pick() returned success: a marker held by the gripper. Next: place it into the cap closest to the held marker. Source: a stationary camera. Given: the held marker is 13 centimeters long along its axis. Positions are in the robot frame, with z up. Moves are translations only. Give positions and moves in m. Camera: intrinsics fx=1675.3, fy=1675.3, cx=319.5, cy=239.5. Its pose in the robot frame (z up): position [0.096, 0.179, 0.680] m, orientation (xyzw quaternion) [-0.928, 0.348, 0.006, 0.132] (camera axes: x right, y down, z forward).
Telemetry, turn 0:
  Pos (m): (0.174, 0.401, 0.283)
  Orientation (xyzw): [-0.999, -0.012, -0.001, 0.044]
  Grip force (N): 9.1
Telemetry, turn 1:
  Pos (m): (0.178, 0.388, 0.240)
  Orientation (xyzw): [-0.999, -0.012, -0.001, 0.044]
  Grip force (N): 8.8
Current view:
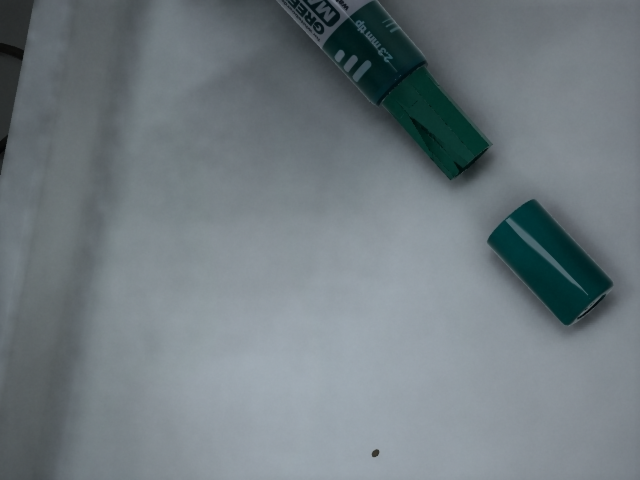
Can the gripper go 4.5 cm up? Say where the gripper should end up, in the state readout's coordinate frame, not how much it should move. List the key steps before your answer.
Now at (0.178, 0.388, 0.240)
Move by (0.000, 0.000, 0.045)
x: 0.178 + 0.000 = 0.178
y: 0.388 + 0.000 = 0.388
z: 0.240 + 0.045 = 0.285
Final answer: (0.178, 0.388, 0.285)
